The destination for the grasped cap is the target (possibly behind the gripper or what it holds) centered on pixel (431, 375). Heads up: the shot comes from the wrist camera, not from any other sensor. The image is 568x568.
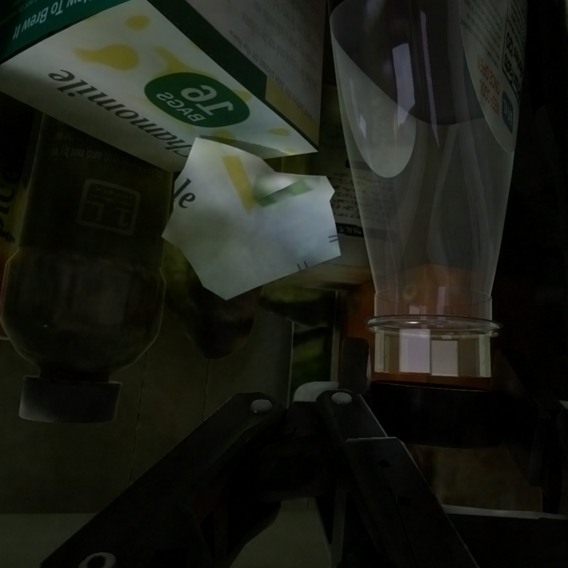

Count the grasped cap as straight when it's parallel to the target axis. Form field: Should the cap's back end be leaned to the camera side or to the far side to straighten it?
The back end should be leaned 3° to the camera side.
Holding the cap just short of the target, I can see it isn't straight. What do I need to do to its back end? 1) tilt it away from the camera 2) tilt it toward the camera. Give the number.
2
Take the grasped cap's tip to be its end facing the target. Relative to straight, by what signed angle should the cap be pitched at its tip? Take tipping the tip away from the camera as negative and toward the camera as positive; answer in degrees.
-3°
